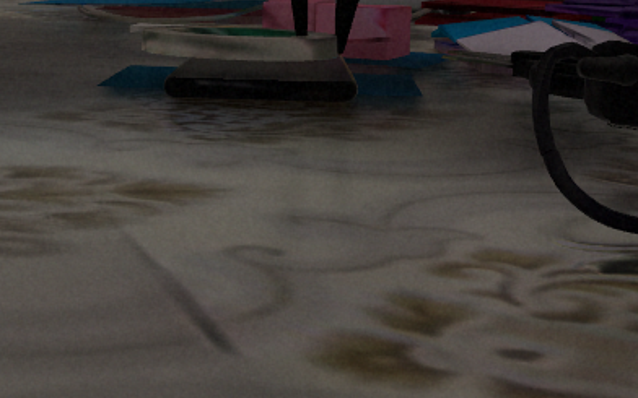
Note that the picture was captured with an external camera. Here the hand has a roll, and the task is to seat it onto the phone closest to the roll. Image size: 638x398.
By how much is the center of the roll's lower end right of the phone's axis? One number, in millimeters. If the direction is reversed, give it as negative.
-12
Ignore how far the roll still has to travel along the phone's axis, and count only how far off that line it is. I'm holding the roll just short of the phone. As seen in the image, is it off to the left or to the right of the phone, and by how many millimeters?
To the left, 12 mm
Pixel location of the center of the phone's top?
(264, 62)
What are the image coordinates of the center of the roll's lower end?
(240, 52)
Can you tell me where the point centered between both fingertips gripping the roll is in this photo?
(320, 51)
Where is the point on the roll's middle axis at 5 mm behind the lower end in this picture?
(240, 42)
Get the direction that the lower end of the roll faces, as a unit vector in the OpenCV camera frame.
[-0.04, 1.00, 0.08]
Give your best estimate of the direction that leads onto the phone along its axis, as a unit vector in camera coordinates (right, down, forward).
[-0.04, 1.00, 0.09]
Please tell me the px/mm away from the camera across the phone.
0.2
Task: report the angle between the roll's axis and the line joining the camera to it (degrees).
86°
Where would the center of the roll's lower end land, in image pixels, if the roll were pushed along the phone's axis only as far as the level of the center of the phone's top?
(239, 65)
